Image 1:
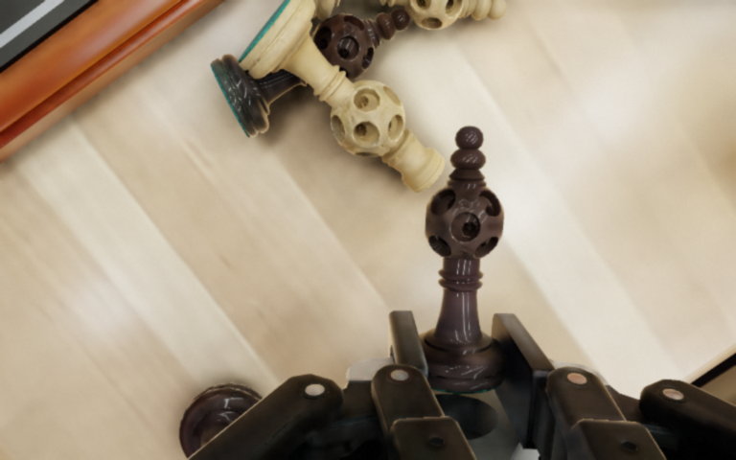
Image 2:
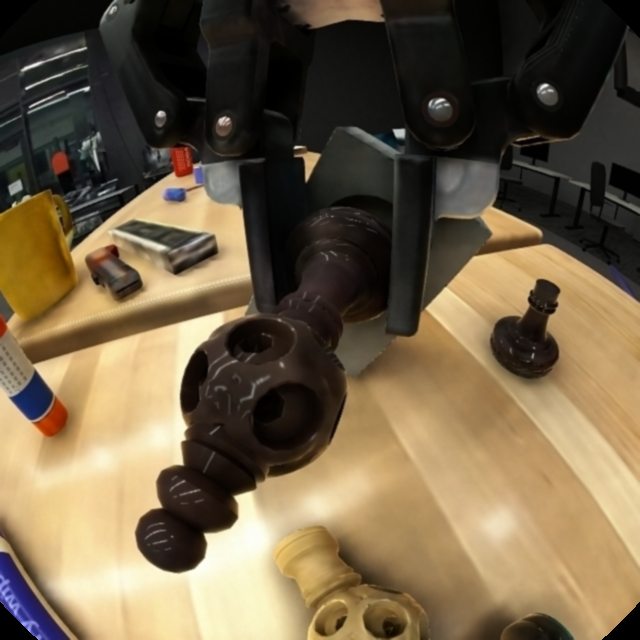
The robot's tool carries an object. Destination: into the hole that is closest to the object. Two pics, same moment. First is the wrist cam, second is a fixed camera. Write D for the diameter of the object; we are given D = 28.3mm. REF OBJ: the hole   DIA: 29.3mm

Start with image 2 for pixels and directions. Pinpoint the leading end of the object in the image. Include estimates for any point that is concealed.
(346, 260)
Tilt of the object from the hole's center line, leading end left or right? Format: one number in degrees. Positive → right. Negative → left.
3
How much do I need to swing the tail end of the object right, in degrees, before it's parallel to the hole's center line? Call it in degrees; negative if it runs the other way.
3
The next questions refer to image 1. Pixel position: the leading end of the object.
(455, 372)
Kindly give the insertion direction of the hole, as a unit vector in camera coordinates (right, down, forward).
[0.04, 0.99, 0.13]
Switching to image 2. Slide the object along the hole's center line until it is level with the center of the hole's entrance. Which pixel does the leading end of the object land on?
(354, 241)
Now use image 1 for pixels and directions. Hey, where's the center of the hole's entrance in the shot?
(446, 415)
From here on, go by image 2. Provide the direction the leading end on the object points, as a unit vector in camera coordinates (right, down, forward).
[0.31, -0.56, 0.77]
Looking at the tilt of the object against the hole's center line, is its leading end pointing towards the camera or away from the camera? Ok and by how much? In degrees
1° away
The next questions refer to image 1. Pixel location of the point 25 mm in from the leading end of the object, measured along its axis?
(459, 287)
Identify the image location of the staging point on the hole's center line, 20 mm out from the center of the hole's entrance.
(444, 349)
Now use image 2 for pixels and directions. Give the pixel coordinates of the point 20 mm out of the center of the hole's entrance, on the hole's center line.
(353, 277)
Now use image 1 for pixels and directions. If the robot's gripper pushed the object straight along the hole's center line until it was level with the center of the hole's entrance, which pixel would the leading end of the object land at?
(456, 416)
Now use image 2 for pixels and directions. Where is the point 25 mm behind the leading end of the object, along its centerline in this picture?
(313, 317)
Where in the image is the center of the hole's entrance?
(364, 244)
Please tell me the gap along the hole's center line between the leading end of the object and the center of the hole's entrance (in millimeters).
13.2
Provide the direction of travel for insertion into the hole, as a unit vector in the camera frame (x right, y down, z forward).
[0.26, -0.60, 0.76]
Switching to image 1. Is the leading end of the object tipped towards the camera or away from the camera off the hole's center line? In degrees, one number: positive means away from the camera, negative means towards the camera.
1
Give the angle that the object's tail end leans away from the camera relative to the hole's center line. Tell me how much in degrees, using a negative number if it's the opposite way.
-1
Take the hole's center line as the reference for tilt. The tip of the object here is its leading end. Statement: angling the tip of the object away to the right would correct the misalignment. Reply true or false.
true
